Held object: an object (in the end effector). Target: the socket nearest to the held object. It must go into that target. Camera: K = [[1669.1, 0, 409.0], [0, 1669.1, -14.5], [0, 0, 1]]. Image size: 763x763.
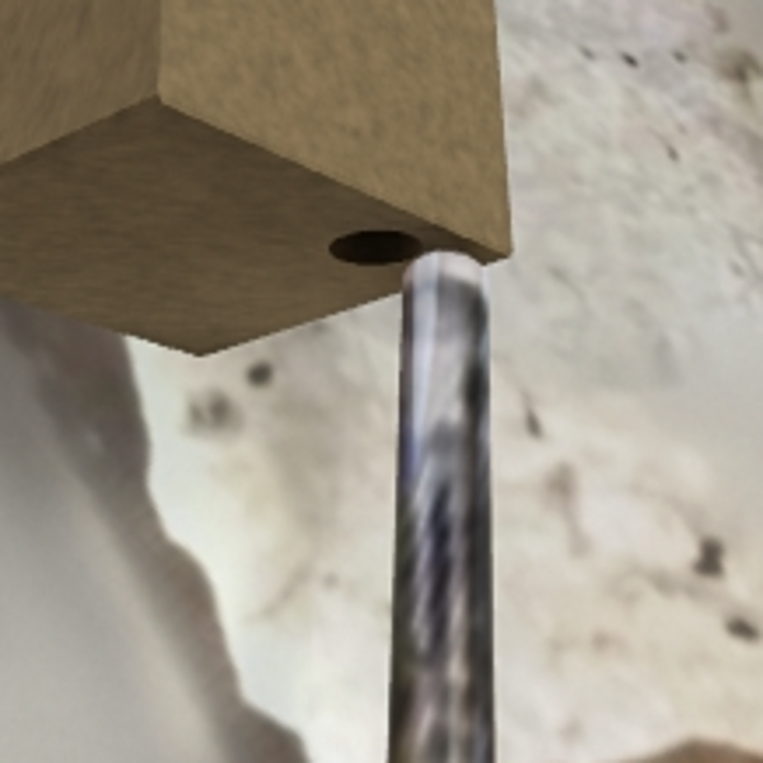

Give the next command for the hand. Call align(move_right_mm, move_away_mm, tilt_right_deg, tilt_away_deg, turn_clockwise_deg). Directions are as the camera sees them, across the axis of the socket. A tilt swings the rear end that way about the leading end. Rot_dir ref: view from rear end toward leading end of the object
align(-6.4, -1.5, 3, 18, 0)
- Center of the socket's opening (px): [375, 248]
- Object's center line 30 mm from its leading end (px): [443, 569]
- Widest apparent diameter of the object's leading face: 86 px
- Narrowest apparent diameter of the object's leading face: 54 px
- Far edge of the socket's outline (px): [377, 265]
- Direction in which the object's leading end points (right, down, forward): [0.02, -0.66, 0.75]
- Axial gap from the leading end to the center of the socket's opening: 2.1 mm
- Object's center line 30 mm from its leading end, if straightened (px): [463, 611]
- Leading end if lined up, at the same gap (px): [376, 269]
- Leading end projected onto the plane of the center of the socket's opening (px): [444, 251]
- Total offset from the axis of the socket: 6.6 mm
